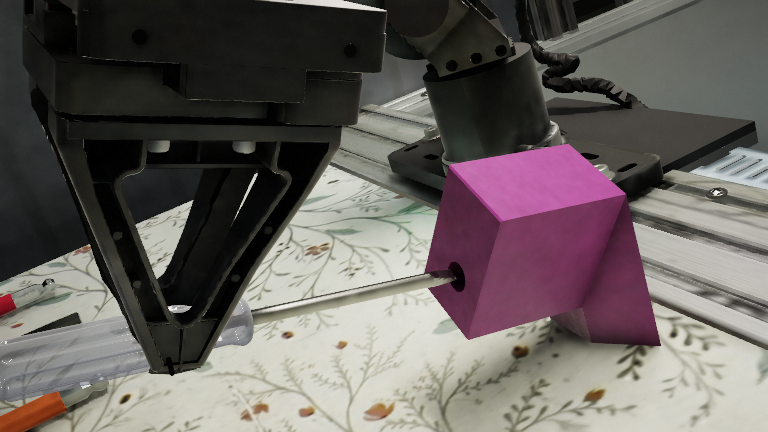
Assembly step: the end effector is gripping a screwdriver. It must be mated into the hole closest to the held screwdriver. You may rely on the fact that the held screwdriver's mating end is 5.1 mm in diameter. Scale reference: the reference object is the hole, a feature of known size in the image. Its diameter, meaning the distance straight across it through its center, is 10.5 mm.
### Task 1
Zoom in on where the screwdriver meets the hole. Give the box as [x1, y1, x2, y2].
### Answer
[370, 220, 490, 340]
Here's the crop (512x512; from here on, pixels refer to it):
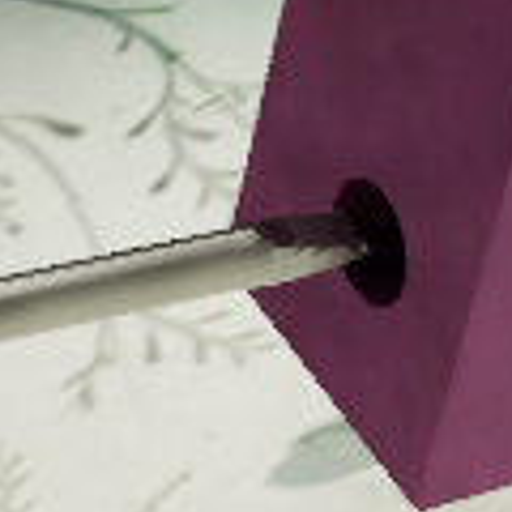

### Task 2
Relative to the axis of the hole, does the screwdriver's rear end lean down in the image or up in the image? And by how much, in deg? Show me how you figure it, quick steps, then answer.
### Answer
Leading end at (355, 232)
30 mm back along its center line: (8, 308)
If it were straight, that would be at (12, 316)
The difference has a component of 9.4 px up in the image
At about 13.64 px/mm, that's 9.4 / 13.64 = 0.7 mm
Its rear end leans asin(0.7 / 30) = 1° that way, so its leading end points down in the image
Final answer: up, 1°

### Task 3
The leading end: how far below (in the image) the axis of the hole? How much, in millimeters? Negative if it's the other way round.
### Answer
-1.0

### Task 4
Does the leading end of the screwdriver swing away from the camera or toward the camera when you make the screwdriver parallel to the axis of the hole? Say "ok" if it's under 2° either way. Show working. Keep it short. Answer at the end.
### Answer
If it were straight, the screwdriver would be seen about 60° from end-on
It's seen about 60° from end-on
Its rear end leans 60 - 60 = 0°
Final answer: ok

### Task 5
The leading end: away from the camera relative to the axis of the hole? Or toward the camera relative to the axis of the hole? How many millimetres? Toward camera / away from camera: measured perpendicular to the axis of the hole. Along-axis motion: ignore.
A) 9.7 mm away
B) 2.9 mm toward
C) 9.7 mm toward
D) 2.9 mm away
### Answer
B

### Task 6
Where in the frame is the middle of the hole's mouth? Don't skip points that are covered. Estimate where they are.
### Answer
(369, 242)

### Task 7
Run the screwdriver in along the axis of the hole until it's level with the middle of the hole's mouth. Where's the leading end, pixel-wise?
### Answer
(384, 225)
